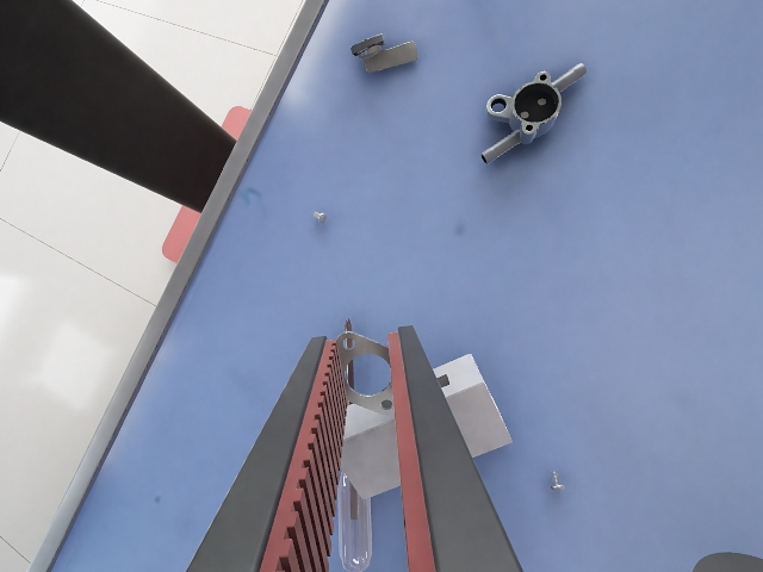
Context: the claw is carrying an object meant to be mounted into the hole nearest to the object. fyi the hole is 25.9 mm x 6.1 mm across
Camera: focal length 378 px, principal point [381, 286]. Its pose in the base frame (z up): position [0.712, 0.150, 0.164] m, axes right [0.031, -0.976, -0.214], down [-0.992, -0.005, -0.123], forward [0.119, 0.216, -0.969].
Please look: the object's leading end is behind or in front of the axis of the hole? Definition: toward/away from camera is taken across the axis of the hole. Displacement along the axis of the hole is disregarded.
In front
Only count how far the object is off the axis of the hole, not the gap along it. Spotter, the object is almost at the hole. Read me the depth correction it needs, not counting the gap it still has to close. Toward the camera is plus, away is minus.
-7 mm
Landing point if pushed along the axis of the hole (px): [396, 420]
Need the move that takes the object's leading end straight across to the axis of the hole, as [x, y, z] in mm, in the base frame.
[6.8, -3.6, -8.0]
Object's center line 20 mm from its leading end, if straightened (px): [362, 362]
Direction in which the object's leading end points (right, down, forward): [0.48, 0.84, 0.25]
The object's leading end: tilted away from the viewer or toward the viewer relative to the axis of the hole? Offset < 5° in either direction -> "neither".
neither
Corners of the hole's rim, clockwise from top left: [376, 403], [446, 373], [450, 384], [376, 415]
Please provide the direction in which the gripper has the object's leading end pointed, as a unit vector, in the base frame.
[-0.79, -0.42, -0.45]
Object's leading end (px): [392, 413]
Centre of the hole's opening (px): [412, 394]
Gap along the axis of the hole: 3 mm
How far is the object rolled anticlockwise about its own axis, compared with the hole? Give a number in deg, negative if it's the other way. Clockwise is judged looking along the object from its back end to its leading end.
2
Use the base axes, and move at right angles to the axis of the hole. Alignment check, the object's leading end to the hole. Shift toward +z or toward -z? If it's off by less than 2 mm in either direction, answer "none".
-z
